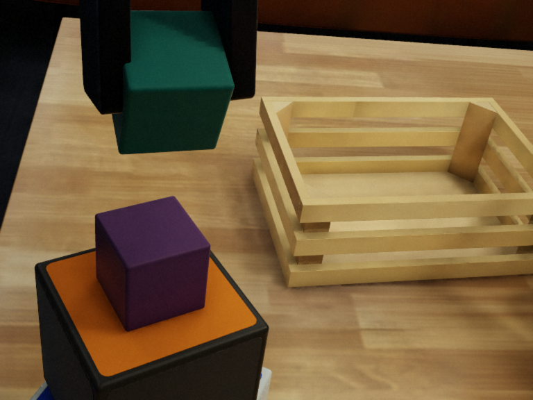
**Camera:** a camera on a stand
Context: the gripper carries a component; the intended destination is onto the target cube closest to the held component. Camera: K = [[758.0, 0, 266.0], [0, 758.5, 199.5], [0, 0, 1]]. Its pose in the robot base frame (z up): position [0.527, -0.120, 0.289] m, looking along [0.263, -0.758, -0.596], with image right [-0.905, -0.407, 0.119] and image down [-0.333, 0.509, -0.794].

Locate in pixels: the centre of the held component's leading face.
(159, 114)

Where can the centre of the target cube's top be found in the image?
(152, 228)

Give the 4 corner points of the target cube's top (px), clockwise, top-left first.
(93, 212), (174, 193), (212, 245), (126, 268)

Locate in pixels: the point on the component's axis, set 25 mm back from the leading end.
(173, 47)

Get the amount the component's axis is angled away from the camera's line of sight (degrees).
40 degrees

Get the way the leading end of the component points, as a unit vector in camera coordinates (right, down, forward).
[-0.24, 0.54, 0.81]

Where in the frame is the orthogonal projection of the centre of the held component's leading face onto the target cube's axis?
(156, 127)

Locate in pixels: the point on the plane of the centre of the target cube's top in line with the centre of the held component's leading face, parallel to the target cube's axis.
(155, 214)

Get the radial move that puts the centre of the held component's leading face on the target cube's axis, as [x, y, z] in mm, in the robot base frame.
[-2.4, 5.9, 0.0]

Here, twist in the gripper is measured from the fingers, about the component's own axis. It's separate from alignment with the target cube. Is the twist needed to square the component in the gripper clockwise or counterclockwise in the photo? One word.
counterclockwise

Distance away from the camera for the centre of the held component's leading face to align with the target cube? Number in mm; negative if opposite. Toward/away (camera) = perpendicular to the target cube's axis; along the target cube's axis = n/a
-6.4

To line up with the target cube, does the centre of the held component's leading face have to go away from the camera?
no

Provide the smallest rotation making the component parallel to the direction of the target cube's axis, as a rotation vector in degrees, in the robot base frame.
[14, 14, 0]

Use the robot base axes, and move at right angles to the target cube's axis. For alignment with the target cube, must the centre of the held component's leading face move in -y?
no

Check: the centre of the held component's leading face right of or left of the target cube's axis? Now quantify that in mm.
right, 0.8 mm

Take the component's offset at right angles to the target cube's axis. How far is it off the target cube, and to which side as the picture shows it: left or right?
0.8 mm to the right

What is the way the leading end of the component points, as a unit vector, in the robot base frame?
[0.25, -0.24, -0.94]

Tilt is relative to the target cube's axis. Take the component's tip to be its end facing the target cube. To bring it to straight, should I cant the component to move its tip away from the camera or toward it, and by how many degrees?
Tip toward the camera, 19°

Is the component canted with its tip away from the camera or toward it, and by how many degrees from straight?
Tip away from the camera, 19°

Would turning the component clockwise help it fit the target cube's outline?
No.

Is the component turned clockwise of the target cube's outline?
Yes.
